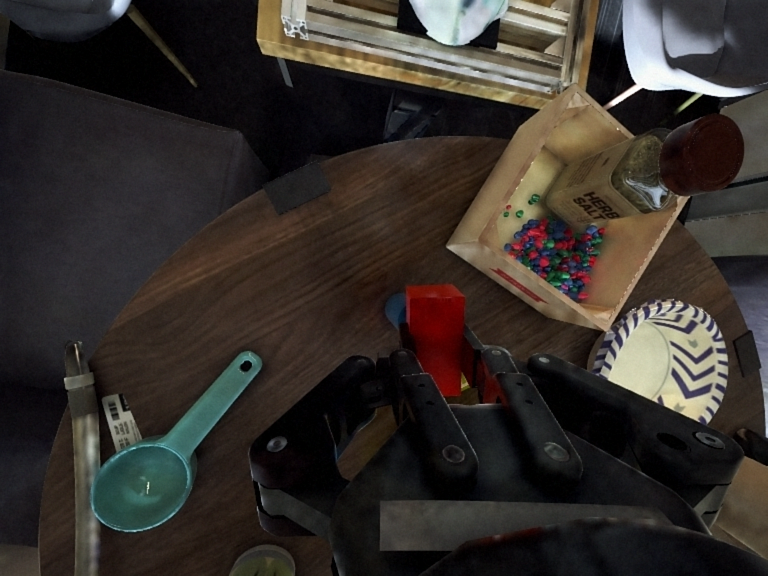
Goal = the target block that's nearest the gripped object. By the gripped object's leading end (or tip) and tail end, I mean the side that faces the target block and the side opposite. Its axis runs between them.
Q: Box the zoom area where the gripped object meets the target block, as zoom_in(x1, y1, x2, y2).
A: zoom_in(350, 240, 520, 410)
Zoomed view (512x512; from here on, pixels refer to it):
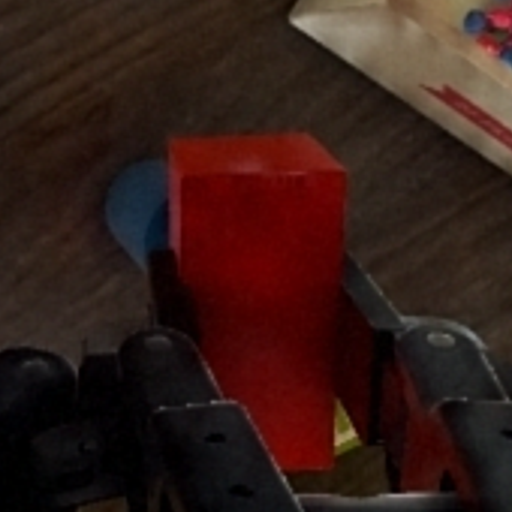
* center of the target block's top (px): (204, 247)
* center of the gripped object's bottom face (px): (237, 267)
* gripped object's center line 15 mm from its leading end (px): (249, 296)
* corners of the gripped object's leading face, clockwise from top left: (168, 136), (308, 132), (300, 388), (171, 392)
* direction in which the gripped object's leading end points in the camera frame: [-0.01, -0.24, 0.97]
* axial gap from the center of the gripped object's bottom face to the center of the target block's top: 13.8 mm
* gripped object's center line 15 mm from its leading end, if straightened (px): (260, 285)
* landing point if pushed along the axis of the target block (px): (218, 253)
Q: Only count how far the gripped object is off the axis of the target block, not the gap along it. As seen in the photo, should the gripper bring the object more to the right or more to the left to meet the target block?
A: It should bring it more to the left.
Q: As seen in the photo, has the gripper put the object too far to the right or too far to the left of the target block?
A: It has put it too far to the right.
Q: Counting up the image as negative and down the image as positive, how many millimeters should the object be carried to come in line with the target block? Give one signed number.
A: -1.7 mm
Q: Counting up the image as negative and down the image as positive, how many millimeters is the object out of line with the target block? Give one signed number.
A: +1.7 mm
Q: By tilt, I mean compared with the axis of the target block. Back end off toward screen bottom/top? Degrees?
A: Toward screen bottom, 9.1°
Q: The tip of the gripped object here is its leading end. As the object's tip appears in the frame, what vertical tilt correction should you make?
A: Tip tilted down
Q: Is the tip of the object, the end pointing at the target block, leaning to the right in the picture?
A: Yes
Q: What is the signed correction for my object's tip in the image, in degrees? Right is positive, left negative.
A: -8.0°
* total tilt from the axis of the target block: 12.1°
